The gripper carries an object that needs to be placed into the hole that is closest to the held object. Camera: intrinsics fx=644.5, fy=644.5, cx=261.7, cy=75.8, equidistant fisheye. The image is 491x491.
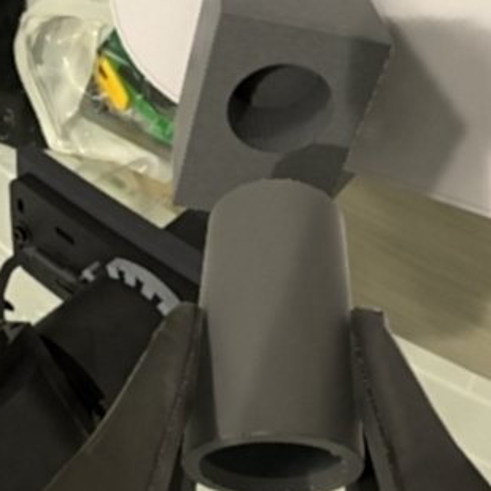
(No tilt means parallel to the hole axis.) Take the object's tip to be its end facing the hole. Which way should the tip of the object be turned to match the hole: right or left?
Left

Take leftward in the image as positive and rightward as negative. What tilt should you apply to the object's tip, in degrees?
6.7°

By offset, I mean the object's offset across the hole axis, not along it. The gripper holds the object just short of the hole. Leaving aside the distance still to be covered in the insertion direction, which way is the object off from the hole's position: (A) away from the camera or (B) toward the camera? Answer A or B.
B

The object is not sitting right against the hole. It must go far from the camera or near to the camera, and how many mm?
Far from the camera, by 5.7 mm.

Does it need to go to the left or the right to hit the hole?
right

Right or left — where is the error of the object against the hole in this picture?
Left
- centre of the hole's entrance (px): (281, 110)
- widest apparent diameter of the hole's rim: 109 px
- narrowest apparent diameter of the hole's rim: 88 px
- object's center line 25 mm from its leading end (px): (274, 333)
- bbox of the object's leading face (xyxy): [209, 177, 343, 270]
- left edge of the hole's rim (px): (227, 120)
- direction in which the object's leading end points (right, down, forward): [0.02, -0.54, 0.84]
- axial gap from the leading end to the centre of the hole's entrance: 45.6 mm
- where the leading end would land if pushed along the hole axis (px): (255, 95)
